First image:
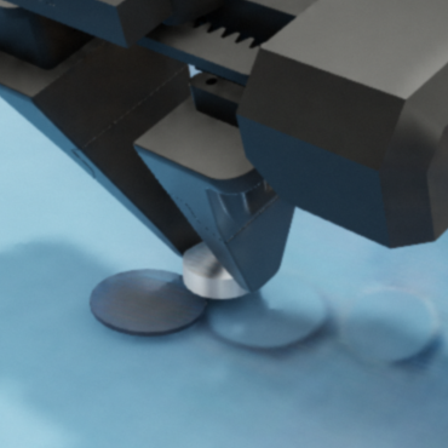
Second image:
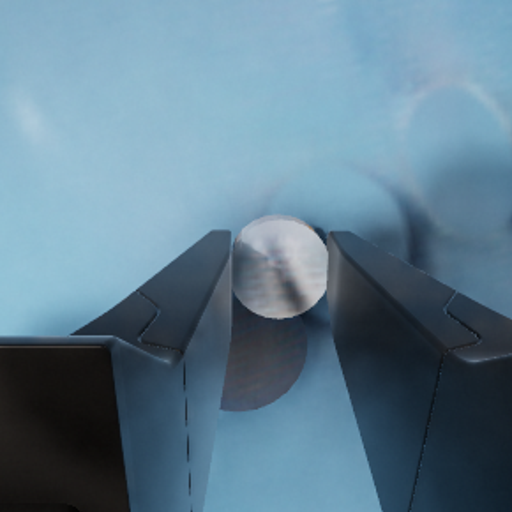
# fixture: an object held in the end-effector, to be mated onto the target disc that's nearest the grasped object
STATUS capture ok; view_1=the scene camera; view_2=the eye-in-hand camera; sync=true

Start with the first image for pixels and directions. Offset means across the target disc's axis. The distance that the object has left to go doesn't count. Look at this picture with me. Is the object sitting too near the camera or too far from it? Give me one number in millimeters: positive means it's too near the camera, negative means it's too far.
-7.9 mm
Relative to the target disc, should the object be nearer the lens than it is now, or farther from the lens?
Nearer
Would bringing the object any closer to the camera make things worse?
No
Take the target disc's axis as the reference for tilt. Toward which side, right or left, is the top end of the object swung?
left
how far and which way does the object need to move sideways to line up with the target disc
18.9 mm left
